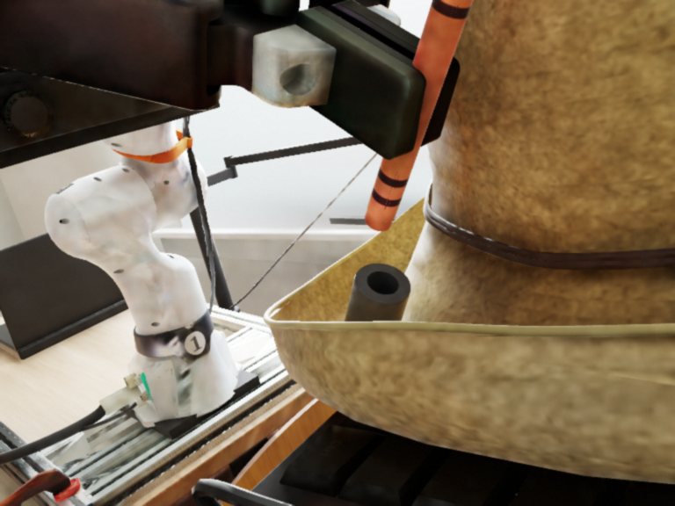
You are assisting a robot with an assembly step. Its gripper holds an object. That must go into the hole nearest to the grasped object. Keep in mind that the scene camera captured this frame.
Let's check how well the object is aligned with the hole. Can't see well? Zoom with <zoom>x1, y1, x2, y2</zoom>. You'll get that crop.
<zoom>270, 130, 470, 330</zoom>
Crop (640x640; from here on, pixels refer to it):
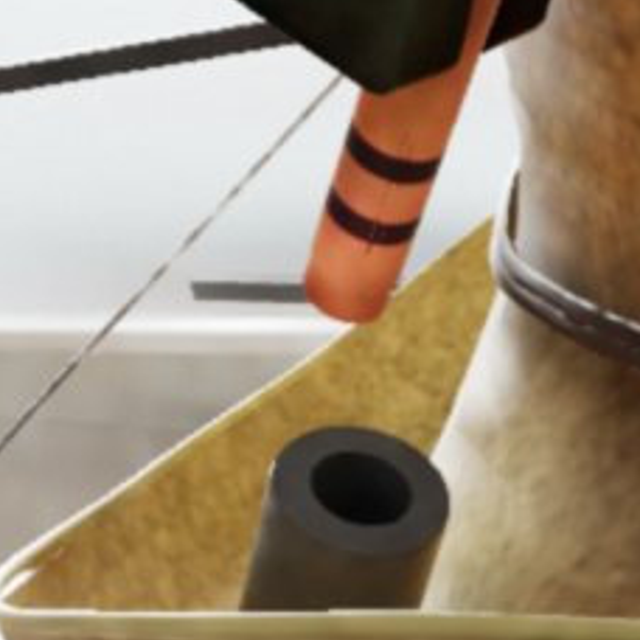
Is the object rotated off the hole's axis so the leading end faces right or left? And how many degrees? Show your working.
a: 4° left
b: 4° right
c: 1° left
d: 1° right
Leading end at [343, 295]
10 mm back along its center line: [373, 206]
If it were straight, that would be at [366, 201]
The difference has a component of 8.6 px right
At about 12.38 px/mm, that's 8.6 / 12.38 = 0.7 mm
Its back end leans asin(0.7 / 10) = 4° that way, so its leading end points left
So: a
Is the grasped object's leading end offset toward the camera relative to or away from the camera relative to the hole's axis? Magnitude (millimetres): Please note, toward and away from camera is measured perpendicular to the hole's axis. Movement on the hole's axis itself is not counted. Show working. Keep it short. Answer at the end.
Leading end at [343, 295], hole at [361, 488]
Gap along the axis ≈ 17.8 mm
Pushed straight in, it lands at [306, 447]
Its miss has a component of 26.2 px away from the camera
Scale that way ≈ 7.64 px/mm
Offset = 26.2 / 7.64 = 3.4 mm
So: 3.4 mm away
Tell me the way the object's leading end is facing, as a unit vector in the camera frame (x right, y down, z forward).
[-0.20, 0.69, 0.70]
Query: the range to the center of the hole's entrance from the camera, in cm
18.8 cm
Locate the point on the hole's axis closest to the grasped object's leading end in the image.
[402, 336]
